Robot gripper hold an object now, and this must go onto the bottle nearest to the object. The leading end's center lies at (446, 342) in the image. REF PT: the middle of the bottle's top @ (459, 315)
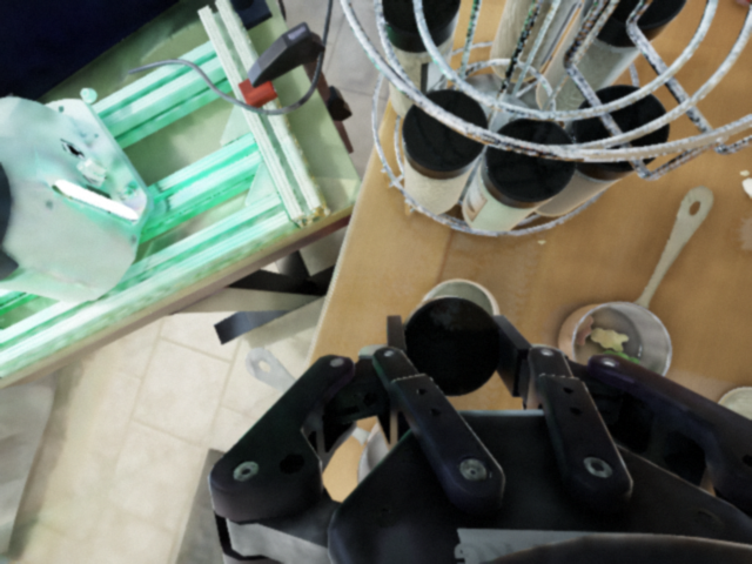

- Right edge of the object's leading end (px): (492, 341)
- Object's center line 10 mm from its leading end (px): (450, 346)
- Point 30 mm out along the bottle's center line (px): (467, 317)
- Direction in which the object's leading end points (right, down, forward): [0.00, -0.01, 1.00]
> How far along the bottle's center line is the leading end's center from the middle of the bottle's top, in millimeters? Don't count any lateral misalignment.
Unclear from nearly end-on: roughly 21 to 43 mm. A side view would settle it.
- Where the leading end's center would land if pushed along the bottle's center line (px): (440, 335)
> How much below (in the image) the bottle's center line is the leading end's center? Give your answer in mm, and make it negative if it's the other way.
11.4
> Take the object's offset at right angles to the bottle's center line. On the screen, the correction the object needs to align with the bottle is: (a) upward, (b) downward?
(a) upward
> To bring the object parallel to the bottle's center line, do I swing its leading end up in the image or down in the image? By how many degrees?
4° down
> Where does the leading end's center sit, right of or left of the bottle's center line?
Left
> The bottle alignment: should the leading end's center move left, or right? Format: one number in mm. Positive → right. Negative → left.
10.9
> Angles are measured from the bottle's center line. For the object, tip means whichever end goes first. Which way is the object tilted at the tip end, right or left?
Left
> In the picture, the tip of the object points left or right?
left
